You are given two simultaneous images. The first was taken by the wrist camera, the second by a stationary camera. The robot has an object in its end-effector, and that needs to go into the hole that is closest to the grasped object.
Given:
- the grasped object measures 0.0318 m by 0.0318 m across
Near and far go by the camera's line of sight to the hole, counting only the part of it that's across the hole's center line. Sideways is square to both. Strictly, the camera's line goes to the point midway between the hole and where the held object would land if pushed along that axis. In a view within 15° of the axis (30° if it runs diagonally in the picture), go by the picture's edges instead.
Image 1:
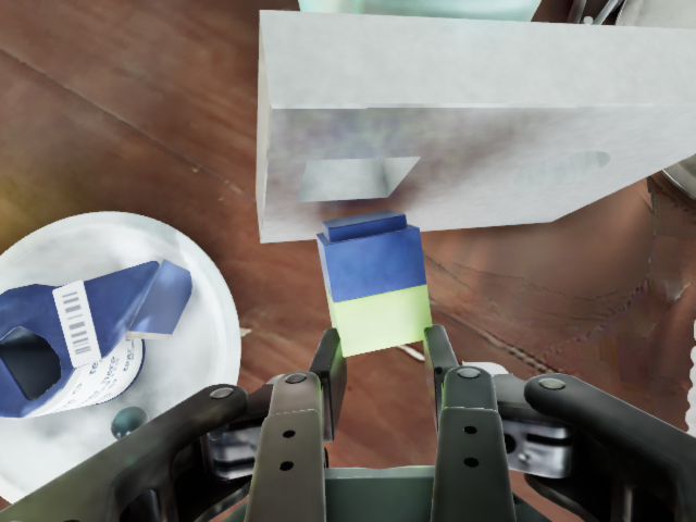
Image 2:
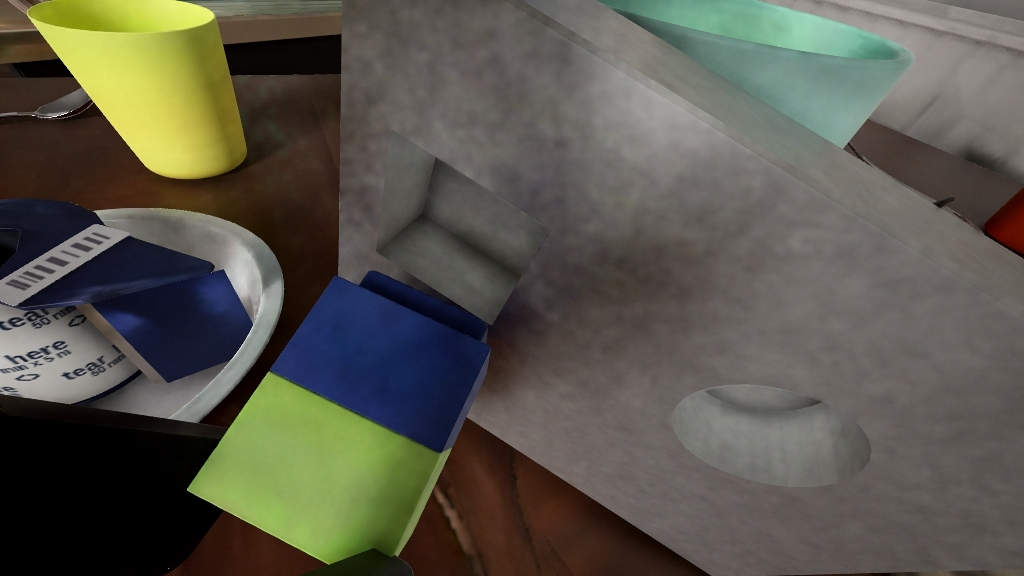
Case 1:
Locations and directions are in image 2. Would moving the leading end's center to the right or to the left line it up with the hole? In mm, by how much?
7.9 mm left
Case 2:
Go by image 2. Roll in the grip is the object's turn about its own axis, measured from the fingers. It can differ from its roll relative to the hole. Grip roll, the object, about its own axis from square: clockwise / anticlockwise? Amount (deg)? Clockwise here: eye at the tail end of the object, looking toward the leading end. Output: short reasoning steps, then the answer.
Across its leading end, its midline runs from (380, 289) to (487, 338)
Square in the fingers, that would run from (385, 294) to (486, 333)
So it's rolled about 14° clockwise
So: 14 degrees clockwise
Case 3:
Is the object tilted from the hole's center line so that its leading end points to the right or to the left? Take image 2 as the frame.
Left
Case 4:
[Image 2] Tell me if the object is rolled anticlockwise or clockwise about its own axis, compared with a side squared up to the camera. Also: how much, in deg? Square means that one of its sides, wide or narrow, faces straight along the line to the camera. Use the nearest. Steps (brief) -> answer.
Across its leading end, its midline runs from (380, 289) to (487, 338)
Square to the camera, that would run from (379, 284) to (485, 340)
So it's rolled about 13° anticlockwise
So: 13 degrees anticlockwise
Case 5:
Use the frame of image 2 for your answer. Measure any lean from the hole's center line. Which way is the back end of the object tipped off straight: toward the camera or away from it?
The back end is tipped away from the camera.
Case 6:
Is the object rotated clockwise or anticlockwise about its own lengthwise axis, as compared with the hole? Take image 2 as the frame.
Anticlockwise
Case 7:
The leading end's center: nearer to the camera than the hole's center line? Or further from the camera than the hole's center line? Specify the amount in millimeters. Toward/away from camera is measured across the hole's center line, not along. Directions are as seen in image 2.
11.8 mm further
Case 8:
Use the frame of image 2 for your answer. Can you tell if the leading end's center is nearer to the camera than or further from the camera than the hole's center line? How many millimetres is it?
11.8 mm further
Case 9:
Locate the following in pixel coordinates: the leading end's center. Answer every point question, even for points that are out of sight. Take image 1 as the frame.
(361, 218)
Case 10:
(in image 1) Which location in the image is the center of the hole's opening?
(353, 181)
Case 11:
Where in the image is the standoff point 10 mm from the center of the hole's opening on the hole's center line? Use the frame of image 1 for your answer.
(357, 210)
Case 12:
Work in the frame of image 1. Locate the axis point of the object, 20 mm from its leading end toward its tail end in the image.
(369, 272)
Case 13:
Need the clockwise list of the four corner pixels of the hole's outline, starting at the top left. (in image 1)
(307, 160), (421, 156), (387, 197), (296, 202)
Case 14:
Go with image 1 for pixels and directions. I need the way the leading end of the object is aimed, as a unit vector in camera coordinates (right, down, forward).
[-0.16, -0.97, -0.20]
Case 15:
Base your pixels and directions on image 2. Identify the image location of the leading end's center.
(433, 313)
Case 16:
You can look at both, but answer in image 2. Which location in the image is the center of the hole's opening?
(448, 242)
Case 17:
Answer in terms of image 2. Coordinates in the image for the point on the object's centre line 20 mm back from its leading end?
(386, 397)
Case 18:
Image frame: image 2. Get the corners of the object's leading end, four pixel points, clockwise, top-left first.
(364, 264), (489, 321), (486, 350), (393, 307)
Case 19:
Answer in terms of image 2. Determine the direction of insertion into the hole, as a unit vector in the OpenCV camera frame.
[0.41, -0.61, 0.68]
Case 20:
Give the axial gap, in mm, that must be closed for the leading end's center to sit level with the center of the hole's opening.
8.5 mm
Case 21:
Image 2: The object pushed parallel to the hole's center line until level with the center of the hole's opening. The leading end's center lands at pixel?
(453, 290)
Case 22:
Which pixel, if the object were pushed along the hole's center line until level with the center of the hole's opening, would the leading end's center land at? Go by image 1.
(358, 195)
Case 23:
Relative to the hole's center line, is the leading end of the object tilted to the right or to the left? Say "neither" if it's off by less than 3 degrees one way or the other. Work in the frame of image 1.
neither
